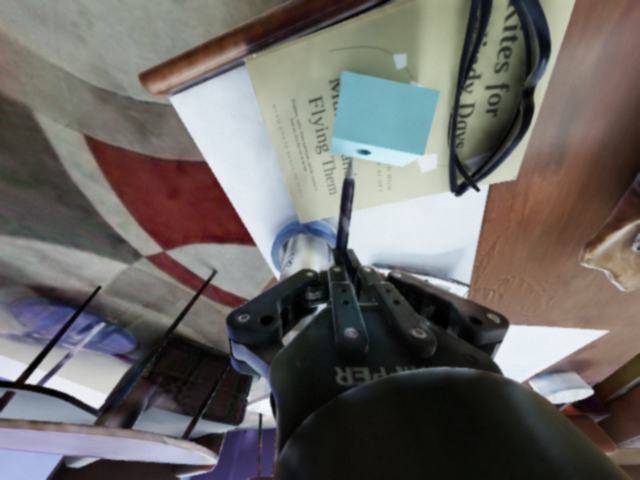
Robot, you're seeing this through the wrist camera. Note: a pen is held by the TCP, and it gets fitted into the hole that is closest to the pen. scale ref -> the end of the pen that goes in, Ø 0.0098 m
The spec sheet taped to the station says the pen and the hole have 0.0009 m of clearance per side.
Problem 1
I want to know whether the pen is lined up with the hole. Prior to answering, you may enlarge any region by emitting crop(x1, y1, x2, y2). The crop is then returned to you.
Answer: crop(300, 100, 400, 200)
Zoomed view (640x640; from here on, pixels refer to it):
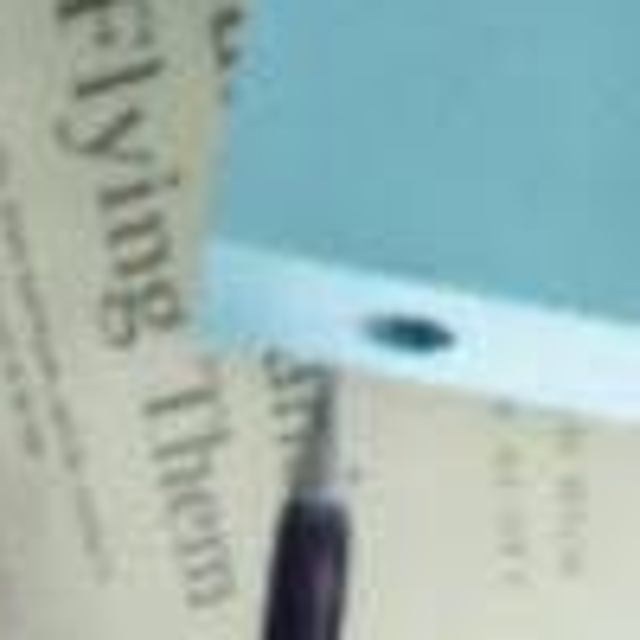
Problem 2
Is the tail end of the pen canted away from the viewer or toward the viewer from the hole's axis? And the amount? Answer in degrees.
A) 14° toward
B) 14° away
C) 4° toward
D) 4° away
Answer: B
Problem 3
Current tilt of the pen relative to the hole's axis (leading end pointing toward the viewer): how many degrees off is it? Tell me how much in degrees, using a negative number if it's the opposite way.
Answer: 14
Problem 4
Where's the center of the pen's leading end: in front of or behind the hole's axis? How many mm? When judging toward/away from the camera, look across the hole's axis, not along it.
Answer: 3.2 mm behind
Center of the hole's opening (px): (403, 334)
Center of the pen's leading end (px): (332, 360)
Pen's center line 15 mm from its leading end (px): (317, 497)
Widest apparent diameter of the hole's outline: 106 px
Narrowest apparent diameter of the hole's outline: 35 px
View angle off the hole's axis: 73°
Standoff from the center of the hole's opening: 3.0 mm
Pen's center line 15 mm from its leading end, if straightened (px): (305, 494)
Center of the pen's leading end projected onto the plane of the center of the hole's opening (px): (337, 333)
